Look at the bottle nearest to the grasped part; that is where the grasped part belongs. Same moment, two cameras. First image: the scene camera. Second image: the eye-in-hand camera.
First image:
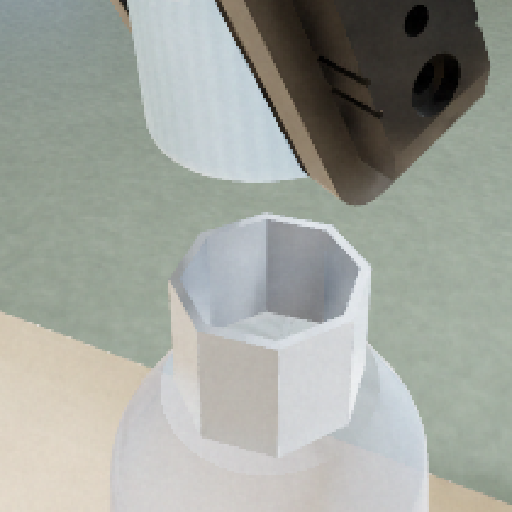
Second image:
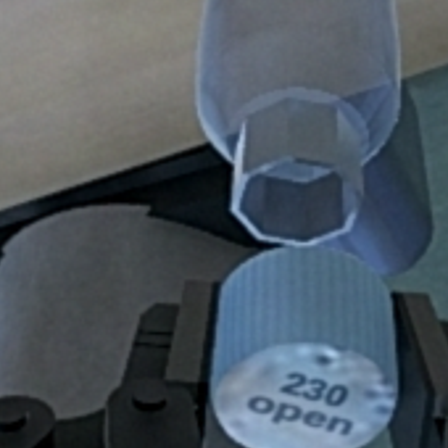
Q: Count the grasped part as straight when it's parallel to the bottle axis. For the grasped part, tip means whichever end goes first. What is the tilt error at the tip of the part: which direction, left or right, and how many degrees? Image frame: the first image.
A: Right, 6°
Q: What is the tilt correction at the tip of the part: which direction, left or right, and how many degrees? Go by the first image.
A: Left, 6°
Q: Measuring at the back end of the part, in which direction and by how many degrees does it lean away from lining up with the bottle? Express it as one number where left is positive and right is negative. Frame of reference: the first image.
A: +6°
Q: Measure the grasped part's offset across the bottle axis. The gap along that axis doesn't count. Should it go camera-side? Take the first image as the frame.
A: Yes.
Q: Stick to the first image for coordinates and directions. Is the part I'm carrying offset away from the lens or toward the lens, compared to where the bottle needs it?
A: It's offset away from the lens.
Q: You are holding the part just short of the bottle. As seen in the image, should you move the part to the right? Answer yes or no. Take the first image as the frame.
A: No
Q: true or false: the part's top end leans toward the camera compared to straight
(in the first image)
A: true
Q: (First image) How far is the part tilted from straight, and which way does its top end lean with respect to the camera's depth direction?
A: 4 degrees, top end toward the camera
